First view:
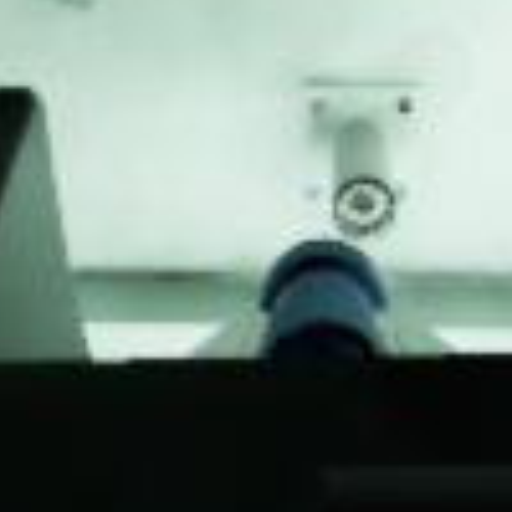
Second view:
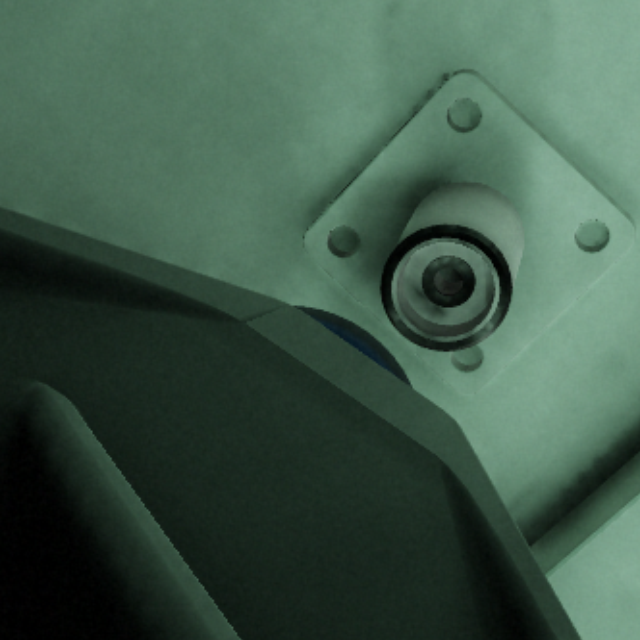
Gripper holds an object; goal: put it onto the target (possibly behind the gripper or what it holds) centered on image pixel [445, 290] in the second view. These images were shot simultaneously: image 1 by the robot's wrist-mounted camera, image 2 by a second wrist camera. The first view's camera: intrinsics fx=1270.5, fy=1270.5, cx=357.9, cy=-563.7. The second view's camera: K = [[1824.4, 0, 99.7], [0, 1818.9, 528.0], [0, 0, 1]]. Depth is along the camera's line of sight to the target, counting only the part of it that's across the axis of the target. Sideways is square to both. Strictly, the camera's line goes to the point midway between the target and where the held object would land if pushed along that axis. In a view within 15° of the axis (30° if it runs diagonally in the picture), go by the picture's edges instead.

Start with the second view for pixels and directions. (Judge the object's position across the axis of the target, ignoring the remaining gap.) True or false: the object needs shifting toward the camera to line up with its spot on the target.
True
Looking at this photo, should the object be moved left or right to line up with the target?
It should be moved right.
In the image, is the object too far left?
Yes
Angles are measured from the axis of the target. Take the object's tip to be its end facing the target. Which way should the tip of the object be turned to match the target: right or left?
Left
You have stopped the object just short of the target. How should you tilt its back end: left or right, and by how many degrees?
Right, 5°
